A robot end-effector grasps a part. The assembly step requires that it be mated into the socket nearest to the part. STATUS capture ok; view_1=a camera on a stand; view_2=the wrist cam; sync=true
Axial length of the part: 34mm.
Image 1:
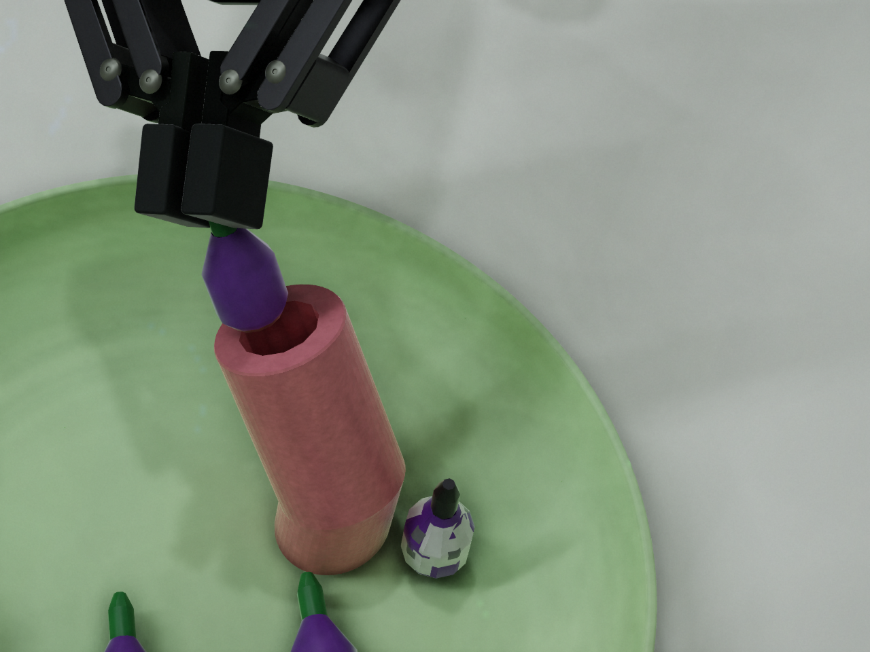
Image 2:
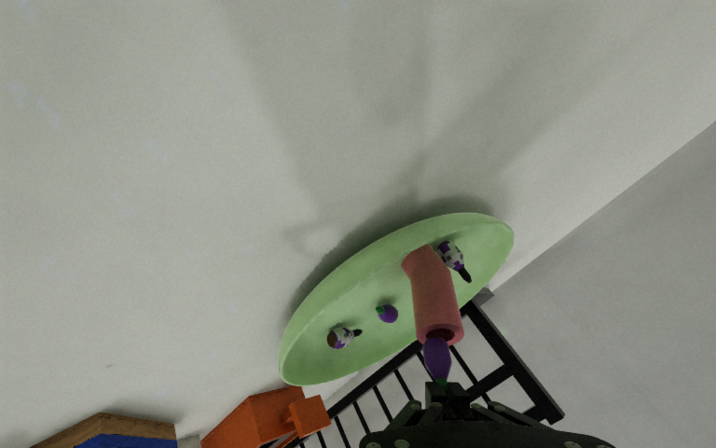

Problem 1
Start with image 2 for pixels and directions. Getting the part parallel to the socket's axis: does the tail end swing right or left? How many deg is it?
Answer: left, 2°
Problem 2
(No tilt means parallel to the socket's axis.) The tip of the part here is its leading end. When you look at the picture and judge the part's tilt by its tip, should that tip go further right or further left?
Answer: The tip should go further right.
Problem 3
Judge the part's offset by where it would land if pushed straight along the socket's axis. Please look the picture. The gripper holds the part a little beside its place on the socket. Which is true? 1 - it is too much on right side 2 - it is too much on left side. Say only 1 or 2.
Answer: 2
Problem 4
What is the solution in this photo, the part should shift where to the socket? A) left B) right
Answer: B
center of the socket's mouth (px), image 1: (279, 327)
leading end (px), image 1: (257, 316)
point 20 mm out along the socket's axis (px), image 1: (248, 253)
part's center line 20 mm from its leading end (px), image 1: (229, 240)
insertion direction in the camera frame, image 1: [0.27, 0.76, 0.60]
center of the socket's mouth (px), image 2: (440, 335)
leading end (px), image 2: (434, 340)
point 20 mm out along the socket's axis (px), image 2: (445, 369)
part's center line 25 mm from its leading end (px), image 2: (442, 383)
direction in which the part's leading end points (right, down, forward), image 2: [0.01, -0.65, 0.76]
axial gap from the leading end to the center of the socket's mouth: 3.1 mm
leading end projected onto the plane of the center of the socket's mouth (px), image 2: (433, 335)
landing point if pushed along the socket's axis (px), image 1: (261, 328)
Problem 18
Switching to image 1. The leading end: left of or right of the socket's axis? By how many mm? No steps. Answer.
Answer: left, 3.3 mm
